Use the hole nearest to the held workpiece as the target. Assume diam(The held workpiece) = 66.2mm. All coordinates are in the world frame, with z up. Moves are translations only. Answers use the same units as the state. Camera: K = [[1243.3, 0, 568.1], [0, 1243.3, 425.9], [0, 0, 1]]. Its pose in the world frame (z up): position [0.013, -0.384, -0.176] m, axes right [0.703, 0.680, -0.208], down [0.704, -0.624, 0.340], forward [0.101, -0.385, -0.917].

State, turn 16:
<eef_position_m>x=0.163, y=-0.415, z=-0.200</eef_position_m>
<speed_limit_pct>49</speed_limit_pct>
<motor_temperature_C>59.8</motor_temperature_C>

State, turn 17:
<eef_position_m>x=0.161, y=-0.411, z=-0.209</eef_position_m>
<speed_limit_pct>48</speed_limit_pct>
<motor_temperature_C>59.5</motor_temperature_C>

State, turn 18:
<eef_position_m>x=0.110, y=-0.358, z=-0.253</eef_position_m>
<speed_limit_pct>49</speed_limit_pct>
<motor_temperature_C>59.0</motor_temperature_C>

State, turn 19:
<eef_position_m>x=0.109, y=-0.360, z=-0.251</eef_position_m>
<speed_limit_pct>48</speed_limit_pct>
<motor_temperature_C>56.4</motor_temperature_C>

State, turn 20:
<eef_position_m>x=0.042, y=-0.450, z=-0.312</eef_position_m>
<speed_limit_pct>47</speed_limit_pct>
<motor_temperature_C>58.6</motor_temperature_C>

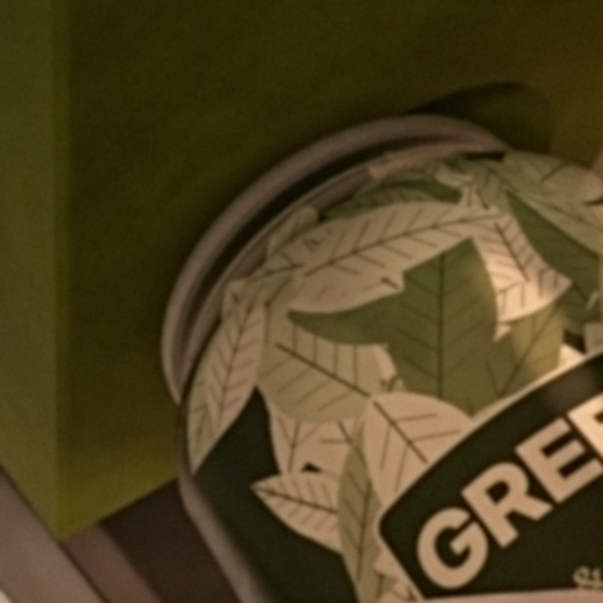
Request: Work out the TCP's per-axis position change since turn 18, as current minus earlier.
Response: x=-0.068, y=-0.092, z=-0.059

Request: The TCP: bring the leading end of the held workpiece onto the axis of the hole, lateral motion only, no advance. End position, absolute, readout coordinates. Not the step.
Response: x=0.048, y=-0.455, z=-0.332
